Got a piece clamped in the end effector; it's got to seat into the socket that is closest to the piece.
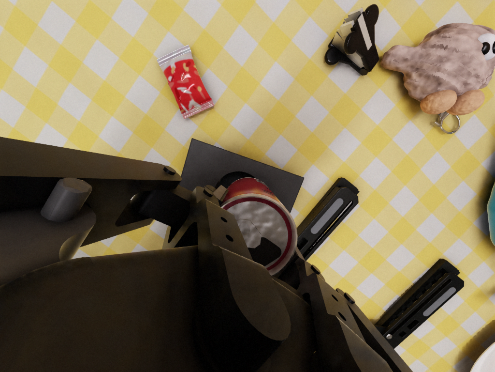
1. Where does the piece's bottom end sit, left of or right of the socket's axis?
right
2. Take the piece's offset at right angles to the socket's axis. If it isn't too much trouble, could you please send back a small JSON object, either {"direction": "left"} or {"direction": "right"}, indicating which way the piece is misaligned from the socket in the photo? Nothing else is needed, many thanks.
{"direction": "right"}
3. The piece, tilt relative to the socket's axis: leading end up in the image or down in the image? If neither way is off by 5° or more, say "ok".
ok
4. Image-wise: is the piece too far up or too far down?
Too far down
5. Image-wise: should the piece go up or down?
Up
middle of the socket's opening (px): [238, 196]
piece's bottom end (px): [248, 201]
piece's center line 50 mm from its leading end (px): [249, 217]
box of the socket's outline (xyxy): [213, 171, 263, 219]
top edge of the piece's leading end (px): [248, 177]
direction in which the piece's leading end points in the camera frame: [-0.02, -0.15, 0.99]
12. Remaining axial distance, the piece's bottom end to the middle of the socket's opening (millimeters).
Hard to tell when looking along the axis: about 0 to 5 mm. A look from the side would settle it.
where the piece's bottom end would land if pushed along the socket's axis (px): [248, 201]
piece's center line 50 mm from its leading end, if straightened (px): [249, 218]
